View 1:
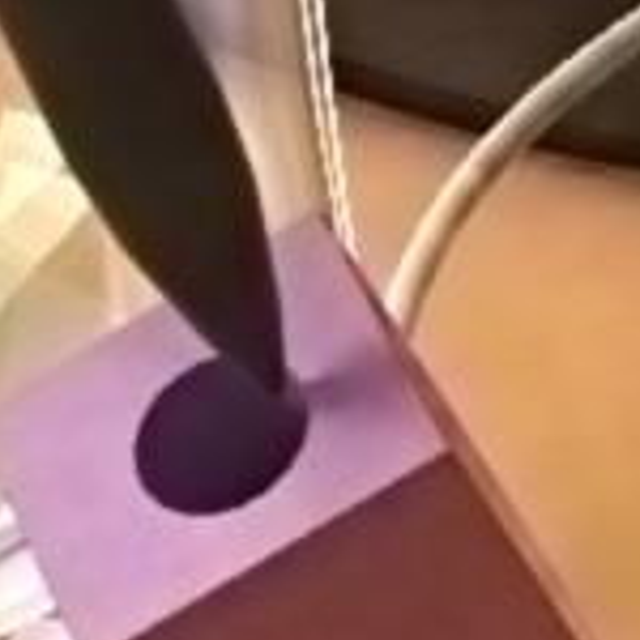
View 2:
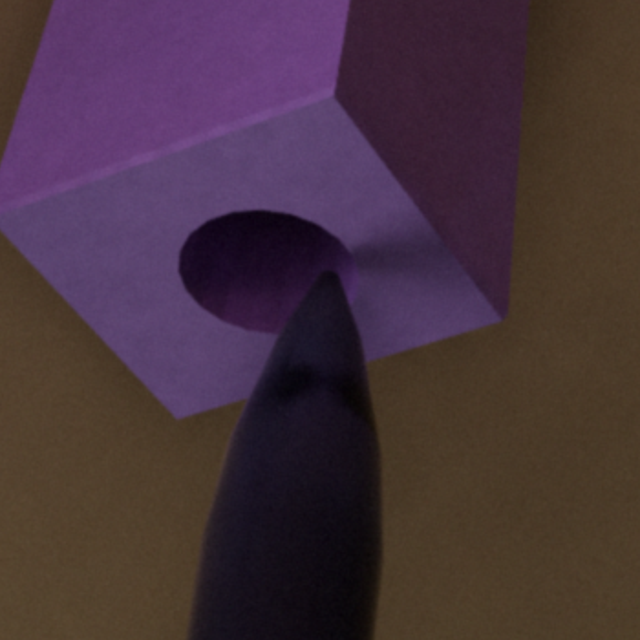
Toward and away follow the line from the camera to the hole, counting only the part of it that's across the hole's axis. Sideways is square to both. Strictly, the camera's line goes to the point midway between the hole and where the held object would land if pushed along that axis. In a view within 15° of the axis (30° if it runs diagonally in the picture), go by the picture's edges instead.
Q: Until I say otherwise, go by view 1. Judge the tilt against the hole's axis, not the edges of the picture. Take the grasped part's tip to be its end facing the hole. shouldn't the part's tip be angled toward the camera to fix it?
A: no
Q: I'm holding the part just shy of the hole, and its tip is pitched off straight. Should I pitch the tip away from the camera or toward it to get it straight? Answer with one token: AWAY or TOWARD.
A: AWAY
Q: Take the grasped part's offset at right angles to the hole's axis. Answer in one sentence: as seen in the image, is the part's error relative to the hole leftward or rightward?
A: Its error is rightward.
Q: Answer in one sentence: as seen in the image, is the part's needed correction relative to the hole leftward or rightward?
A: Its needed correction is leftward.
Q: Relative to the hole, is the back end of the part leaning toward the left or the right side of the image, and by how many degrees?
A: Toward the right side, 6.1 degrees
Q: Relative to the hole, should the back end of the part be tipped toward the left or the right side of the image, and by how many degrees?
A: Toward the left side, 6.1 degrees
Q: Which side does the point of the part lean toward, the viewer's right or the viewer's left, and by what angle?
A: The viewer's left, 6.1°
